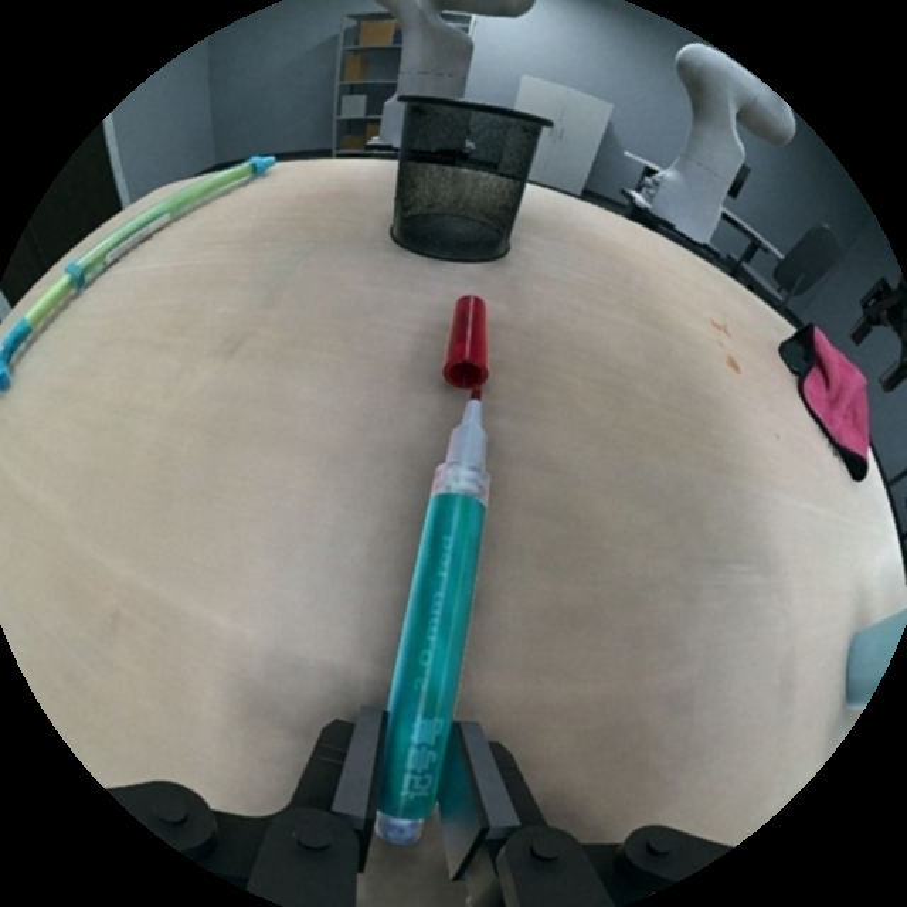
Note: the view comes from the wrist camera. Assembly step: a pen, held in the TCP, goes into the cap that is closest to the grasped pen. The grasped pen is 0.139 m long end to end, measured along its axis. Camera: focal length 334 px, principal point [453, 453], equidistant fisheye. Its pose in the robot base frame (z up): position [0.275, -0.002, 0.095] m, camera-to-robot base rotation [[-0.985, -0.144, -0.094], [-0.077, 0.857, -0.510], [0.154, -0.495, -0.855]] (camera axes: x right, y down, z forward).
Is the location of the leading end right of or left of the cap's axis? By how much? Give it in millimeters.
4 mm right

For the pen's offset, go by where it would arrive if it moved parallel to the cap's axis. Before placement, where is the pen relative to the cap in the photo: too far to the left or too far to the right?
It's too far to the right.

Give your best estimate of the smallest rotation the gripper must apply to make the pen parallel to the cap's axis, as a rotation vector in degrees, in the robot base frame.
[-1, 0, 5]

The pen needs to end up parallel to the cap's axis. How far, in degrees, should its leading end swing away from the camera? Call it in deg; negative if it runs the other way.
-1.5

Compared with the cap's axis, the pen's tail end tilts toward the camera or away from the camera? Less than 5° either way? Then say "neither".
neither

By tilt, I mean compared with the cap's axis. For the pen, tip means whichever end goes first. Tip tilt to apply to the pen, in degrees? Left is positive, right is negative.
+4.7°

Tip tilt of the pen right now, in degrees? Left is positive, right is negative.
-4.7°

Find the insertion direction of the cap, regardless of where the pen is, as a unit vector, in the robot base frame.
[0.00, -1.00, 0.01]

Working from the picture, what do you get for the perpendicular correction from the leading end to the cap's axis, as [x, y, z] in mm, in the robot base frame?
[4.4, 0.0, -0.7]

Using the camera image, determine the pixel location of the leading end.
[477, 389]

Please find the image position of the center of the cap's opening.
[465, 374]

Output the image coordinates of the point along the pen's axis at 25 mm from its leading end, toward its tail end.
[467, 449]

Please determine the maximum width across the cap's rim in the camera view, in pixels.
34

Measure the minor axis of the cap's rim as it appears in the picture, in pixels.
23

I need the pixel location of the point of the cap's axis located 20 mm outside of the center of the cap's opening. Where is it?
[461, 418]

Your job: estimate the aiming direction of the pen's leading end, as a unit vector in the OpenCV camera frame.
[0.16, -0.84, 0.52]

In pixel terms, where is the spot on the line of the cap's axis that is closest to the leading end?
[464, 388]

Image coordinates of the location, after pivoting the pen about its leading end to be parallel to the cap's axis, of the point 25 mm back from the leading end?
[474, 450]

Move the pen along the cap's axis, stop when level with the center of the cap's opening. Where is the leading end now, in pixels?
[477, 375]
